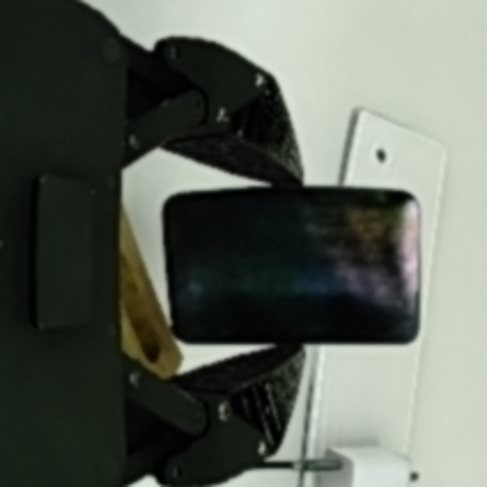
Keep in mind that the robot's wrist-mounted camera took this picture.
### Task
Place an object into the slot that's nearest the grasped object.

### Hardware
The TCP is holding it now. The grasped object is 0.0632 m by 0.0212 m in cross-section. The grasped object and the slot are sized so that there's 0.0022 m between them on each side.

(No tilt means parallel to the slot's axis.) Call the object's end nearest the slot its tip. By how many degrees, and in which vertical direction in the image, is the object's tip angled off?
19° up
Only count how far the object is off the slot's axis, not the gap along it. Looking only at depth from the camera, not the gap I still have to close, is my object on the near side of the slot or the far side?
It's on the far side.
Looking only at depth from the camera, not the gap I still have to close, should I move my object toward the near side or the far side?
Toward the near side.
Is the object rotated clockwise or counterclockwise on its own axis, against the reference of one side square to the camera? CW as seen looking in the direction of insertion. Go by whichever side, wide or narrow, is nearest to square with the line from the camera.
Counterclockwise
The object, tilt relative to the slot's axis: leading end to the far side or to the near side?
Far side
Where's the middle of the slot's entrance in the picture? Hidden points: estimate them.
(124, 280)
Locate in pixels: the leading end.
(167, 266)
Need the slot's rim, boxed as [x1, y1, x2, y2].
[89, 197, 159, 363]
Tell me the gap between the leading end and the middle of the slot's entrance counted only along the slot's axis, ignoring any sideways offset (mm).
15.3
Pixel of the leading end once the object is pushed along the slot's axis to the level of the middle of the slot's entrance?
(135, 279)
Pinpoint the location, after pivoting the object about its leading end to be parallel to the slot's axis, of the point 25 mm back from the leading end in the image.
(222, 245)
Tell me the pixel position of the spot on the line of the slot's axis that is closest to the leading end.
(158, 267)
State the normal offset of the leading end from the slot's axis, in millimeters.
15.4
